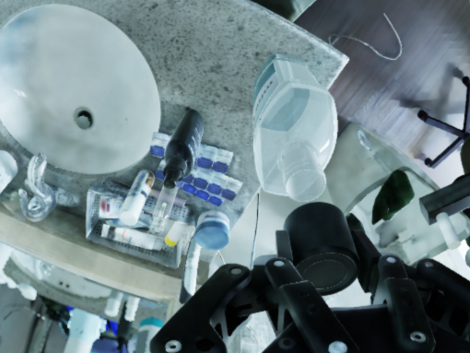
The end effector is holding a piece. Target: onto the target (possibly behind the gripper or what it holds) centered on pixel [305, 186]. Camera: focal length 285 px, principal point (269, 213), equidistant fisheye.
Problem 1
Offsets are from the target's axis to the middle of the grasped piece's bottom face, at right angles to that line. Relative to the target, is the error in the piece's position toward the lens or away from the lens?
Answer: Toward the lens

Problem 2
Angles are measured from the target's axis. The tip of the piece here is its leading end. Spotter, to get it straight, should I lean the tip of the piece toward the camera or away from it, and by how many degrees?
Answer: Toward the camera, 5.7°
